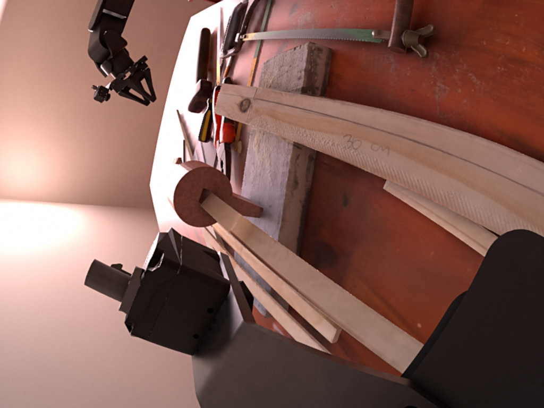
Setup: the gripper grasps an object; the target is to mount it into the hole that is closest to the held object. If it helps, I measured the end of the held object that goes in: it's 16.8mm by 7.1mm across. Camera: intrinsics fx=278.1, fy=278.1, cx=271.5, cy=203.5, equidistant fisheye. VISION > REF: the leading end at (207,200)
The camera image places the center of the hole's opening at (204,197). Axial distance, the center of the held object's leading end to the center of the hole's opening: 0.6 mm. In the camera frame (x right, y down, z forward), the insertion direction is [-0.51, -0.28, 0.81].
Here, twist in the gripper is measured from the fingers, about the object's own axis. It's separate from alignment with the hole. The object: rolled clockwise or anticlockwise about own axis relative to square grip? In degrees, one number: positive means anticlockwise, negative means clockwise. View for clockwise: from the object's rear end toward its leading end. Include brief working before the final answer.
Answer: Across its leading end, its midline runs from (201,206) to (213,194)
Square in the fingers, that would run from (203,207) to (211,192)
So it's rolled about 19° clockwise
Answer: -19
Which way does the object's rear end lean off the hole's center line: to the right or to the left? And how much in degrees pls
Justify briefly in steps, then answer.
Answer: Leading end at (207,200)
50 mm back along its center line: (232,221)
If it were straight, that would be at (226,217)
The difference has a component of 6.0 px to the right
At about 1.15 px/mm, that's 6.0 / 1.15 = 5.2 mm
Its rear end leans asin(5.2 / 50) = 6° that way, so its leading end points to the left
Answer: 6 deg right
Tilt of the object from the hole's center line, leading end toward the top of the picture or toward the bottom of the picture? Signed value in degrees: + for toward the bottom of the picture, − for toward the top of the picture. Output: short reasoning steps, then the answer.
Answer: Leading end at (207,200)
50 mm back along its center line: (232,221)
If it were straight, that would be at (226,217)
The difference has a component of 6.0 px toward the bottom of the picture
At about 1.13 px/mm, that's 6.0 / 1.13 = 5.3 mm
Its rear end leans asin(5.3 / 50) = 6° that way, so its leading end points toward the top of the picture
Answer: -6
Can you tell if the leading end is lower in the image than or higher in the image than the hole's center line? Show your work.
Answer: Leading end at (207,200), hole at (204,197)
Gap along the axis ≈ 0.6 mm
Pushed straight in, it lands at (207,200)
Its miss has a component of 2.8 px toward the bottom of the picture
Scale that way ≈ 0.99 px/mm
Offset = 2.8 / 0.99 = 2.8 mm
Answer: lower
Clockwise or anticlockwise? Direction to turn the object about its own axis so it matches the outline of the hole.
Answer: anticlockwise
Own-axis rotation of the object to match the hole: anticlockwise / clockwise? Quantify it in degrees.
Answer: 28 deg anticlockwise
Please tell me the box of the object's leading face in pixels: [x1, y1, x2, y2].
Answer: [199, 192, 215, 208]
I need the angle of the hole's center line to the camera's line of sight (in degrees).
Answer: 23
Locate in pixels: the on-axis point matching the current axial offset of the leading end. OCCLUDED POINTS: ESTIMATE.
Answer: (204,198)
